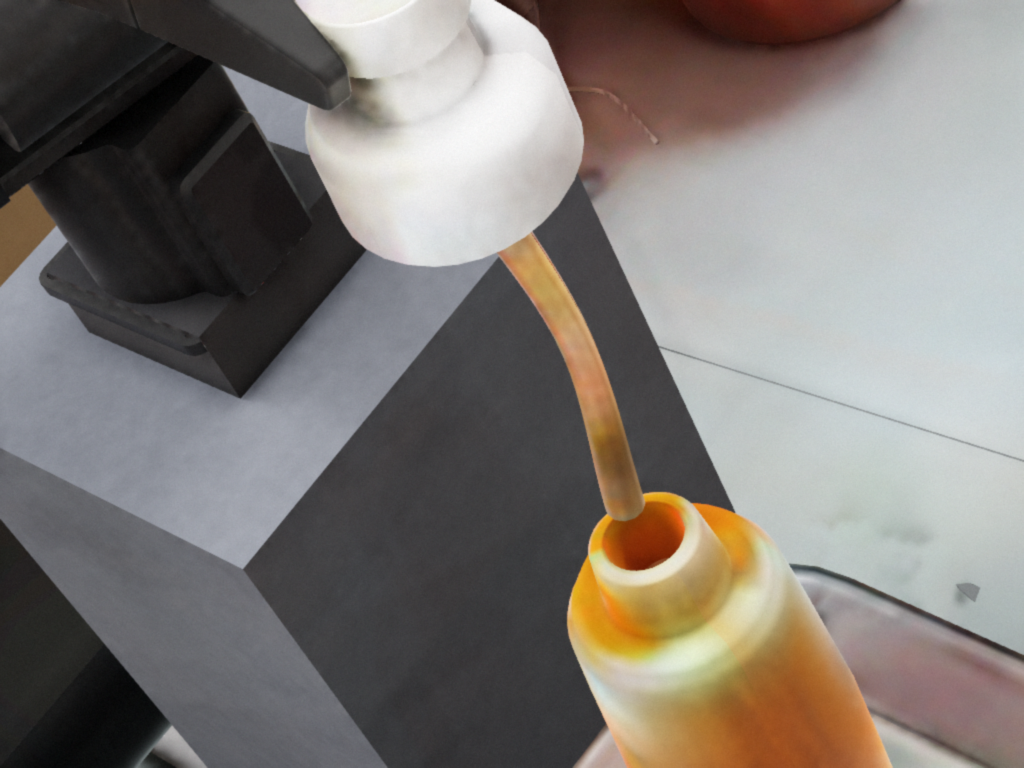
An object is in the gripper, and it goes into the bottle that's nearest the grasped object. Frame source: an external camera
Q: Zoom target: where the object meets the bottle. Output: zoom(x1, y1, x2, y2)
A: zoom(510, 360, 810, 660)
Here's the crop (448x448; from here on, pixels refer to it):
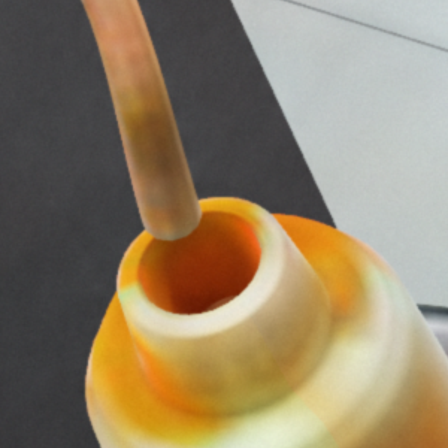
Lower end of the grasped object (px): (174, 220)
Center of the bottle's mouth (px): (199, 263)
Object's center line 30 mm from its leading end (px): (105, 67)
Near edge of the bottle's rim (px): (222, 307)
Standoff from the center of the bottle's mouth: 12.0 mm
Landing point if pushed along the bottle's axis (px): (205, 280)

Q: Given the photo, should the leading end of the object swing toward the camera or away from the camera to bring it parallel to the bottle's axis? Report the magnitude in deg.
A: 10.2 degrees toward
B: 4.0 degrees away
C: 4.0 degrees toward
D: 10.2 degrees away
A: C

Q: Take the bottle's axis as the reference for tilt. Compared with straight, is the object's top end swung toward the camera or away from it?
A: The top end is swung toward the camera.

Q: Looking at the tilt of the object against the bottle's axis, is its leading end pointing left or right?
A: Left

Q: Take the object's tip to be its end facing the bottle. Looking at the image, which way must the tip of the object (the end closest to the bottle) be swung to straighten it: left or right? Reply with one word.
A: right

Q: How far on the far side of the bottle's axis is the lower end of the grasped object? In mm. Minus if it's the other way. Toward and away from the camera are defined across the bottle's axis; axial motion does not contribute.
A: -2.6

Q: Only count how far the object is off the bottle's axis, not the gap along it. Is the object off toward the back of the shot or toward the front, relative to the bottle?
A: Toward the front
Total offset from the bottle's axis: 2.6 mm
